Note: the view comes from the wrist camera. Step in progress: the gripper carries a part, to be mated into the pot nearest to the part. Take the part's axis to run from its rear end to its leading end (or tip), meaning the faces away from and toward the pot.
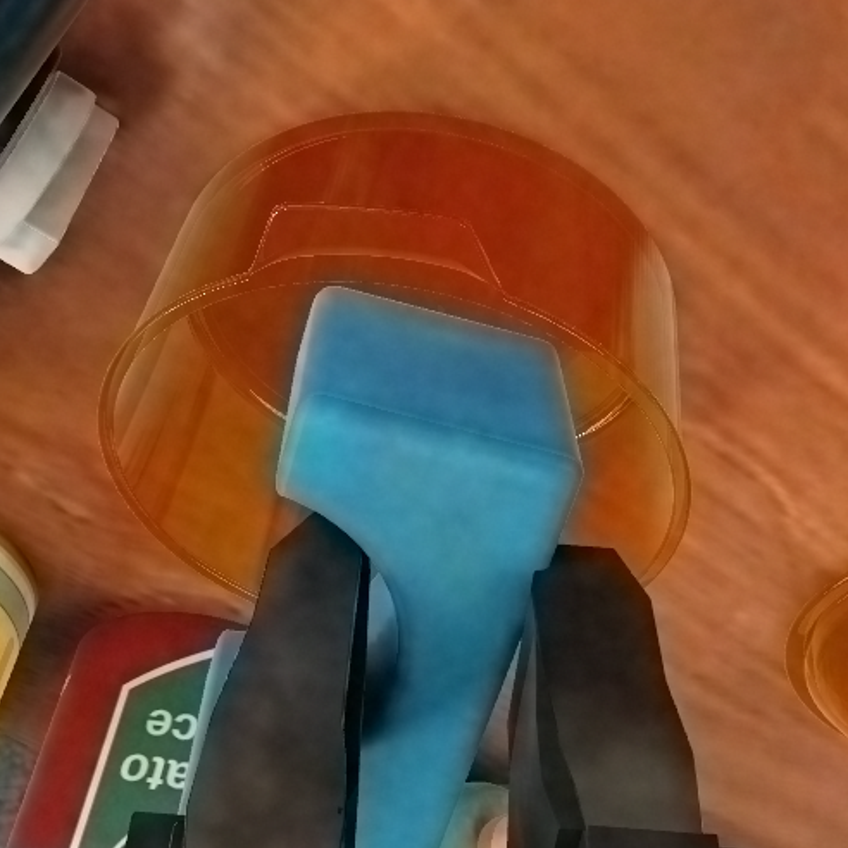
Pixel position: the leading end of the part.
(372, 524)
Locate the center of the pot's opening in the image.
(386, 485)
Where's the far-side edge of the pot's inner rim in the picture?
(357, 631)
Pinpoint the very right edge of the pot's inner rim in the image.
(665, 542)
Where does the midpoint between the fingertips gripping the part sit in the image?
(446, 586)
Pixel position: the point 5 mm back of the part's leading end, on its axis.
(371, 546)
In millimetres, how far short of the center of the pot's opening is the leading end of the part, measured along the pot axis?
18 mm
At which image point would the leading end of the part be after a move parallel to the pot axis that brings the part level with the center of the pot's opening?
(393, 420)
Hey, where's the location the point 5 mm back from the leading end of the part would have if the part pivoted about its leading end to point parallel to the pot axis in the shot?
(366, 556)
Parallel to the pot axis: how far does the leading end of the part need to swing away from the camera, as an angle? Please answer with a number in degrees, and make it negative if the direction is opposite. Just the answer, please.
-22
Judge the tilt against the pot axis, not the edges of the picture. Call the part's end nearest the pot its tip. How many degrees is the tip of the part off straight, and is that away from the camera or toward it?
22°, away from the camera
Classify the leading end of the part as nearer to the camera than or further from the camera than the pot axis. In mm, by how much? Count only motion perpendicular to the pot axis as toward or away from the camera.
15 mm nearer
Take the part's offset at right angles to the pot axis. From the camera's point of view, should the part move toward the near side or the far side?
Toward the far side.
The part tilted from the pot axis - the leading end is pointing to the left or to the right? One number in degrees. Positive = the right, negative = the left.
-5
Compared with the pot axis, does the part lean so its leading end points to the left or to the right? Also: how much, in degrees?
5° left
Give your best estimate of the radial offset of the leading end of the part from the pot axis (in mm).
15
